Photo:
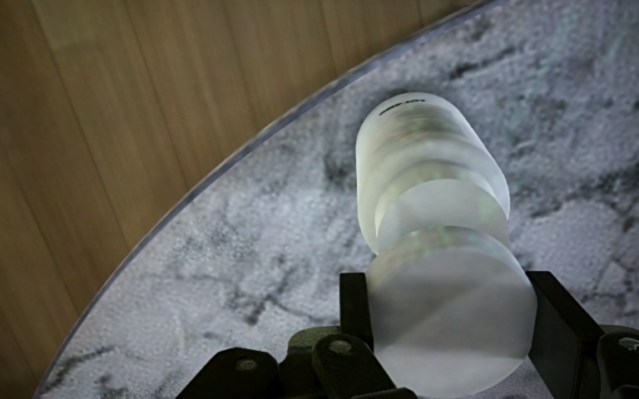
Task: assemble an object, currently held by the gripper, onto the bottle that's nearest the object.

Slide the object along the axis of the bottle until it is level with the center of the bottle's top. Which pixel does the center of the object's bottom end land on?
(430, 261)
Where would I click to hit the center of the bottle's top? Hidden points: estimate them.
(442, 240)
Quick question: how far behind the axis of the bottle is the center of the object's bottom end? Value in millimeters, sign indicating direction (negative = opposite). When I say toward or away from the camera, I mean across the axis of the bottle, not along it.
6.2
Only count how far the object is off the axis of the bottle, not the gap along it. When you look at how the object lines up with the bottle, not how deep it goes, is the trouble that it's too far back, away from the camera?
Yes
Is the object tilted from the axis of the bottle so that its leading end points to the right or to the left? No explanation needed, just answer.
left
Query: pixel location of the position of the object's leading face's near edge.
(419, 228)
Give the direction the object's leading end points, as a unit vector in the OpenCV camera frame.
[0.00, -0.36, 0.93]
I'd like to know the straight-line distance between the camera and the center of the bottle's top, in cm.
18.8 cm
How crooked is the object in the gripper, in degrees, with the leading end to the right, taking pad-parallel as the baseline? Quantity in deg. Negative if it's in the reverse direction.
-1
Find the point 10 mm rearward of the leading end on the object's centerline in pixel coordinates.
(448, 321)
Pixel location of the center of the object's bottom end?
(440, 301)
